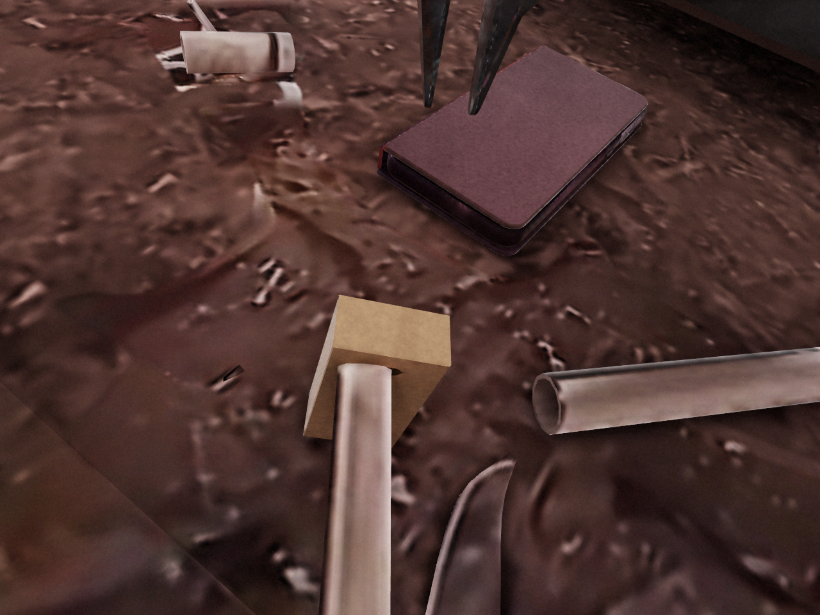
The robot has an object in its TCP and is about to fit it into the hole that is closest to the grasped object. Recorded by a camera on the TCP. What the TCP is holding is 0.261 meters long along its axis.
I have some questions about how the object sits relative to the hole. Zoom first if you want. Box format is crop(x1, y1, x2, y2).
crop(230, 290, 480, 540)
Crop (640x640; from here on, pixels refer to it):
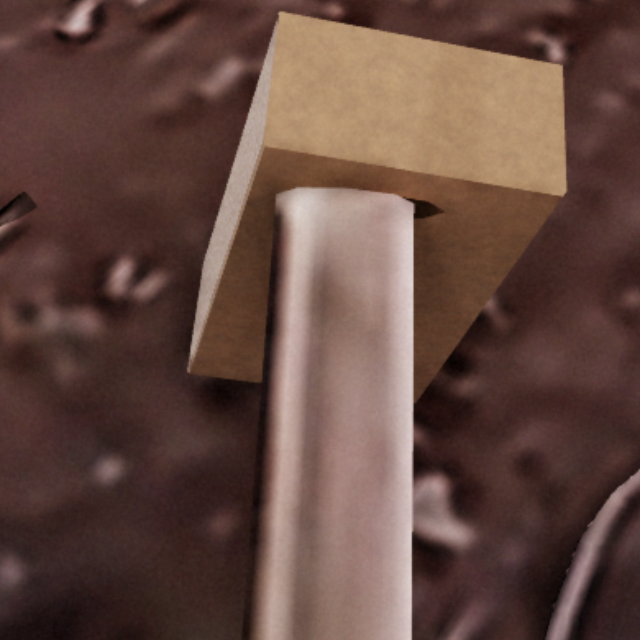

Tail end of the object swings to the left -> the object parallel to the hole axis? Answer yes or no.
yes

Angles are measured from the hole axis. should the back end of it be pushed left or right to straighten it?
left

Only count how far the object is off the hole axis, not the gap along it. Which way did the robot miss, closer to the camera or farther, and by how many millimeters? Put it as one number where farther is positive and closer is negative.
-2.1 mm

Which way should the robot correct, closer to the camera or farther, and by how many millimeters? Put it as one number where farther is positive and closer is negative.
+2.1 mm

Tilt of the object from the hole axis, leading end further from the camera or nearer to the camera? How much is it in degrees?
1° further
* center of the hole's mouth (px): (374, 205)
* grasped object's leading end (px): (345, 198)
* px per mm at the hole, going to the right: 9.7

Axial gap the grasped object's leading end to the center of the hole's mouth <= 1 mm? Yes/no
yes
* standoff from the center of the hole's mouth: 0.6 mm
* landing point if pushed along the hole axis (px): (345, 193)
